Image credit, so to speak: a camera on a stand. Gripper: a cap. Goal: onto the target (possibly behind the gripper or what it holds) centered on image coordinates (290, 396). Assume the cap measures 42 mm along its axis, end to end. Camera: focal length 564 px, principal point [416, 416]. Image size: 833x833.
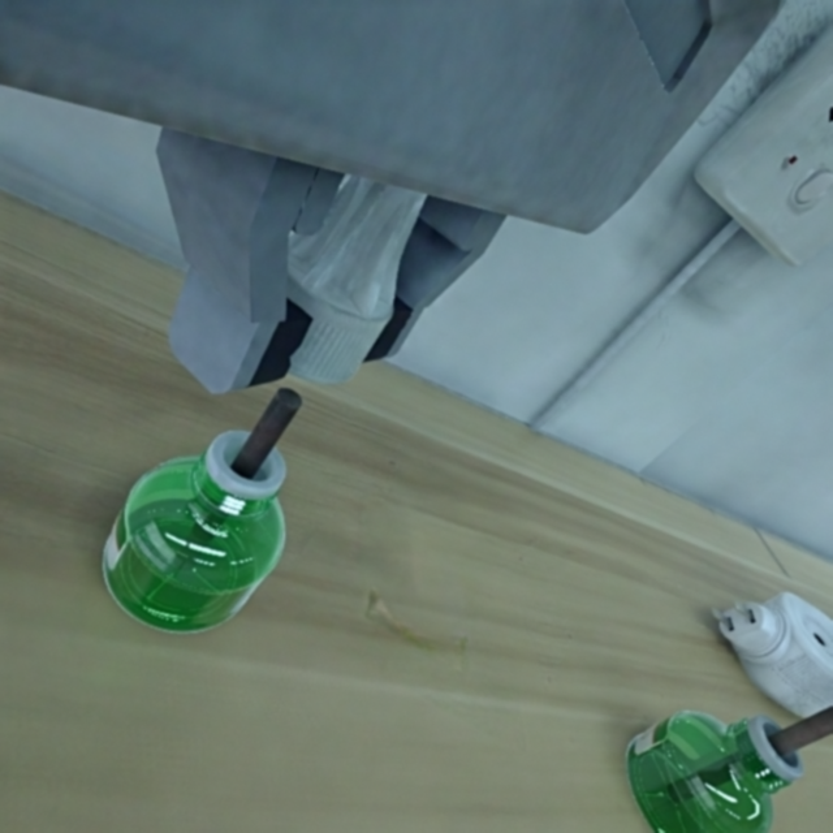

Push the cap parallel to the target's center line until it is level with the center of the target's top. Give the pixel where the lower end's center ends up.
[264, 396]
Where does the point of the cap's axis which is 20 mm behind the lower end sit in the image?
[342, 265]
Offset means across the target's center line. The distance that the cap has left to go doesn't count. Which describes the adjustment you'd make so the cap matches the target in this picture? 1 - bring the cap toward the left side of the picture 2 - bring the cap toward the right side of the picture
2
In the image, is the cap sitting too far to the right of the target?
No
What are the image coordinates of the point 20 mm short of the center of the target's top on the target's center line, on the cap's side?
[329, 335]
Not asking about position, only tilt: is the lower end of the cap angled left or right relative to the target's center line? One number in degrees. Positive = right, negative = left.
1
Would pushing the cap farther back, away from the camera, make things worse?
No
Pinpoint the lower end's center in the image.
[298, 339]
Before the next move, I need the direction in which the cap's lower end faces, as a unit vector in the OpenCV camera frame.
[-0.55, 0.68, 0.49]
